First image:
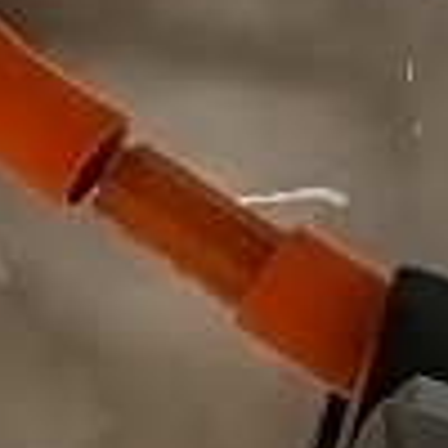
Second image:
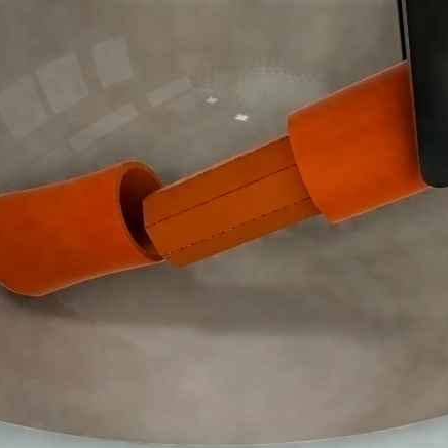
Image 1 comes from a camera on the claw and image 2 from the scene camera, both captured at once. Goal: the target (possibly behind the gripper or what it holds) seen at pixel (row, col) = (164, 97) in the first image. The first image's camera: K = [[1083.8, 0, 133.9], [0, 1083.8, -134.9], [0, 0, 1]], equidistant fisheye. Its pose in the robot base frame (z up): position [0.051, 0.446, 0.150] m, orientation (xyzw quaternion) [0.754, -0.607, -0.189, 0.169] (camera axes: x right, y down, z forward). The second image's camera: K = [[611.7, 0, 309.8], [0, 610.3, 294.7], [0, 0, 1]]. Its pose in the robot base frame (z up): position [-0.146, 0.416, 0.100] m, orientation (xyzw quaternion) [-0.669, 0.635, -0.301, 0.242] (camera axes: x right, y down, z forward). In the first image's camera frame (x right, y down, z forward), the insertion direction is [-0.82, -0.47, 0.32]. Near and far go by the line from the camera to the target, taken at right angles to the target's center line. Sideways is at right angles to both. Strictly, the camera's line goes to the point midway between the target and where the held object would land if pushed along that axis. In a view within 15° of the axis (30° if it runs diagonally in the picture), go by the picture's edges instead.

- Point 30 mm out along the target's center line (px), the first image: [268, 275]
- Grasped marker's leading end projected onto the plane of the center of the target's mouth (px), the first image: [101, 168]
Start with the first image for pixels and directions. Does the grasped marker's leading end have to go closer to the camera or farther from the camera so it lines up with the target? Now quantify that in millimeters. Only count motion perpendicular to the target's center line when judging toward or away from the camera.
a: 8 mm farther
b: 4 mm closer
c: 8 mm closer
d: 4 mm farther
b
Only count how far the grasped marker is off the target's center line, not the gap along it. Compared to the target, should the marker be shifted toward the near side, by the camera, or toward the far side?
Toward the near side, 4 mm.
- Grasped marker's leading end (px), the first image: [119, 179]
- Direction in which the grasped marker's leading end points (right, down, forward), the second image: [-0.90, 0.31, 0.31]
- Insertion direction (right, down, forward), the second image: [-0.93, 0.19, 0.32]
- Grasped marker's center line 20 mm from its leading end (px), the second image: [273, 185]
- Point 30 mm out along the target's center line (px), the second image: [314, 166]
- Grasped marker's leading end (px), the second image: [167, 229]
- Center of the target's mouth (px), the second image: [147, 211]
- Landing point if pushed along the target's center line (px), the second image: [151, 233]
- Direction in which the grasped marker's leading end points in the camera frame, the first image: [-0.79, -0.43, 0.44]
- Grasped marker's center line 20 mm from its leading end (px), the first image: [228, 251]
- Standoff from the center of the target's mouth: 3 mm
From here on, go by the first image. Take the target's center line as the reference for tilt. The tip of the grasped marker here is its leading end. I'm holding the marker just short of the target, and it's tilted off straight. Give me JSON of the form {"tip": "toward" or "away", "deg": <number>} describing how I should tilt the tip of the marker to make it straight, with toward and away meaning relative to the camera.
{"tip": "toward", "deg": 7}
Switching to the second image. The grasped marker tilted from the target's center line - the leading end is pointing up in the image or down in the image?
Down
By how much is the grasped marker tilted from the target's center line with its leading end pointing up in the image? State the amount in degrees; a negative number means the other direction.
-7
